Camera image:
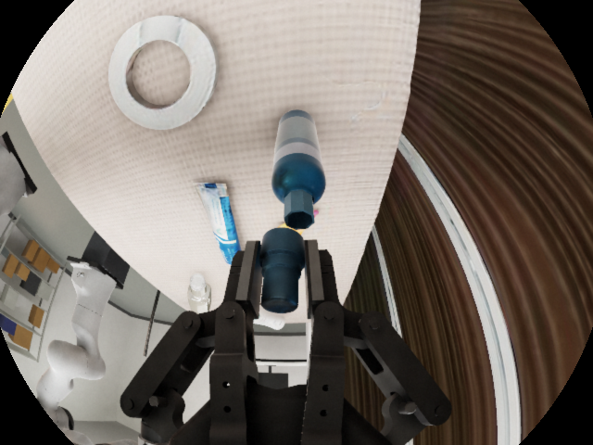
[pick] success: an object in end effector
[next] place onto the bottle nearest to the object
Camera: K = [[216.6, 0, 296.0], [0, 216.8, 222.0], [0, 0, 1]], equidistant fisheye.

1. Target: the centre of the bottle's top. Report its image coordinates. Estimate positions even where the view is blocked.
(299, 220)
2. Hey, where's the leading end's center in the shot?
(283, 241)
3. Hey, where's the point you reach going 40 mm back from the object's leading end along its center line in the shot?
(281, 304)
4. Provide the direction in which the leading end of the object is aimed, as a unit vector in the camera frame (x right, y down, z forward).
[-0.02, -0.68, 0.74]
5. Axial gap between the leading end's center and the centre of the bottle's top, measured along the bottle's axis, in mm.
11.7 mm
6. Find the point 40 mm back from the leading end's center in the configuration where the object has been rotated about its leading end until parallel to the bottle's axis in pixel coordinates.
(281, 308)
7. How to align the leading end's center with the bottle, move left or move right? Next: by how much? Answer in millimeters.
Right, 9.5 mm
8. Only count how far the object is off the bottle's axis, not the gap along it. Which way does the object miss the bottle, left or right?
left
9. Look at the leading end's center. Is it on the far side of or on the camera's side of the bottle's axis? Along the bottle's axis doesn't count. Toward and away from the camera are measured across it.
Far side
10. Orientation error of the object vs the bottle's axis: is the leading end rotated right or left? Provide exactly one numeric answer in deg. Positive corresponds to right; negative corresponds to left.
0
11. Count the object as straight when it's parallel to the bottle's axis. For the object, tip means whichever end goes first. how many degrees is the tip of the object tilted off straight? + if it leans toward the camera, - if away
-7°
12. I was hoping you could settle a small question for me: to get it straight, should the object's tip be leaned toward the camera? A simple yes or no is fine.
Yes
